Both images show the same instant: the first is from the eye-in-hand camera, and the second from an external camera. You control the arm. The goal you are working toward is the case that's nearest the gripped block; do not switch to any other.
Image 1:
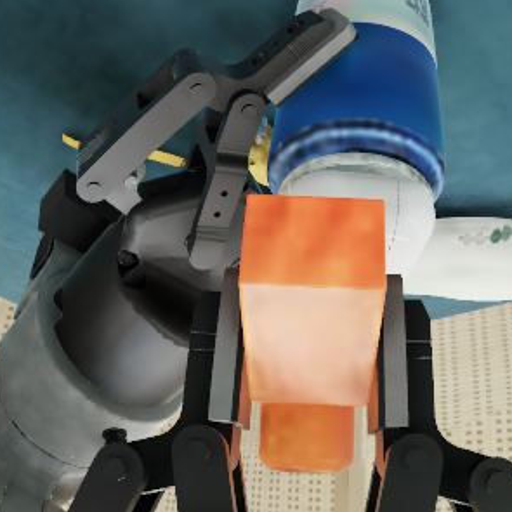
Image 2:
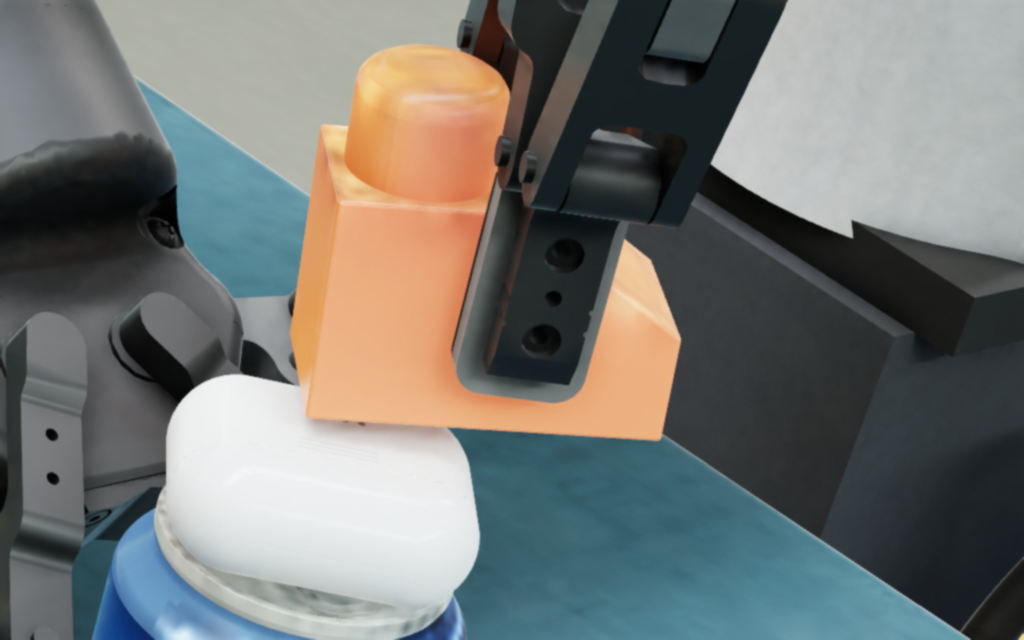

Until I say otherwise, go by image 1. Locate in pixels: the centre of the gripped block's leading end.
[314, 247]
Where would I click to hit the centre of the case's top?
[354, 265]
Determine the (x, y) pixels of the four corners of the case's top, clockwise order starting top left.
[304, 227], [423, 237], [392, 294], [297, 287]
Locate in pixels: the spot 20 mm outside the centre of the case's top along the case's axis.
[352, 324]
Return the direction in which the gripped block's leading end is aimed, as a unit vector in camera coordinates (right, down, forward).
[0.02, -0.92, 0.38]
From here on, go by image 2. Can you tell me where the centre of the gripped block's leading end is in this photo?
[473, 387]
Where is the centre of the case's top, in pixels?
[337, 435]
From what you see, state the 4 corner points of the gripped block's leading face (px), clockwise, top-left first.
[289, 334], [631, 358], [661, 442], [305, 419]
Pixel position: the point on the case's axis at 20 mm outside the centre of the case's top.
[368, 332]
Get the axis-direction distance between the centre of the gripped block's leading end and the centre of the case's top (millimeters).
7.2 mm
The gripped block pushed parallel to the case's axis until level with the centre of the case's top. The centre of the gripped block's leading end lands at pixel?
[461, 423]
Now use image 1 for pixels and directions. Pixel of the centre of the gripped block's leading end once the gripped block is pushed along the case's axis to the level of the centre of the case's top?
[316, 224]
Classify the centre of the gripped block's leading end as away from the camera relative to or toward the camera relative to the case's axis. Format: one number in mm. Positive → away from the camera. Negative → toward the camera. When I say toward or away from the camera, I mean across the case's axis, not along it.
-24.1
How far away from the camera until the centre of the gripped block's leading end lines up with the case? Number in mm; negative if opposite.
24.1
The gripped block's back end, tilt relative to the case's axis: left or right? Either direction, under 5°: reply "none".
none
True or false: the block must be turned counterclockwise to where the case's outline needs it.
False
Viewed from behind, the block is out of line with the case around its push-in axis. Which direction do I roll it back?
Clockwise
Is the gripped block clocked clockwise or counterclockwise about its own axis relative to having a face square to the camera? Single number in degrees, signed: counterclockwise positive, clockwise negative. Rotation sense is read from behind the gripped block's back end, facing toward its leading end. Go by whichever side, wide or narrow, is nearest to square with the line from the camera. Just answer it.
0
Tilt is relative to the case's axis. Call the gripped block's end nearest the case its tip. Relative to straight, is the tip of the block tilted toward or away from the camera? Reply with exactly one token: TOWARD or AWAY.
TOWARD
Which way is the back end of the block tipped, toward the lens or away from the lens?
Away from the lens
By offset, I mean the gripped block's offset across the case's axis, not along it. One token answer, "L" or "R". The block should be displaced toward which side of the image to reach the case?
R
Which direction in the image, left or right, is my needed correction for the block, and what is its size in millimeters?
Right, 11.5 mm
